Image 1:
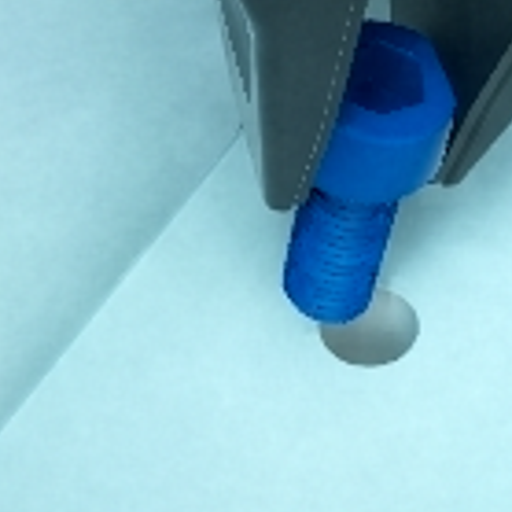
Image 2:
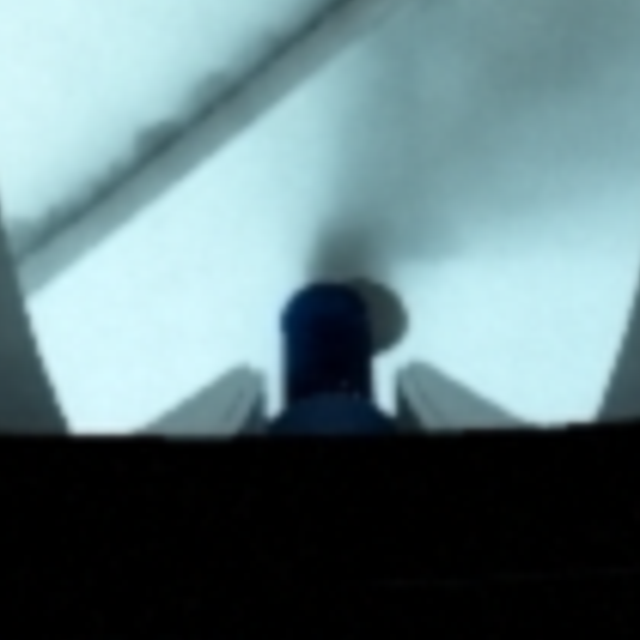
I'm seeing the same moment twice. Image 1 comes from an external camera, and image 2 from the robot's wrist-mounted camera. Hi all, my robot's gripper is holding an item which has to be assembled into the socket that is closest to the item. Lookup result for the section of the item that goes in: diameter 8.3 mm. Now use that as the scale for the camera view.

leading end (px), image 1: (327, 287)
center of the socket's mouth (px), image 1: (368, 324)
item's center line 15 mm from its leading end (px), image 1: (351, 184)
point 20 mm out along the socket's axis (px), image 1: (371, 182)
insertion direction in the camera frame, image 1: [-0.08, 0.59, 0.81]
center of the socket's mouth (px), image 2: (361, 319)
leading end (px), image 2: (325, 313)
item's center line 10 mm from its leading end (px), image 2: (327, 376)
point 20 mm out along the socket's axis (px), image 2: (340, 435)
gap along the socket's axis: 3.5 mm
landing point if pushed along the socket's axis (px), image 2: (328, 295)
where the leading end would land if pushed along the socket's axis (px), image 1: (327, 309)
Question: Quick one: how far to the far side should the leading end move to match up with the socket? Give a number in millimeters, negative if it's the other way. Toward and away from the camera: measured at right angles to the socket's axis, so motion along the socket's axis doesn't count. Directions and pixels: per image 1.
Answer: -1.6
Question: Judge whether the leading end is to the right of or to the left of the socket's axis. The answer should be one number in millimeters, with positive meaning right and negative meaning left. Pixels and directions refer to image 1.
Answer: -3.8
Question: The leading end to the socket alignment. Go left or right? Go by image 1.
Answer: right
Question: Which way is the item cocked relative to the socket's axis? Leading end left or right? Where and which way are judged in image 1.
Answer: left
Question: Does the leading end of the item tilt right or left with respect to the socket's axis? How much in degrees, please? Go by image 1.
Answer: left, 8°
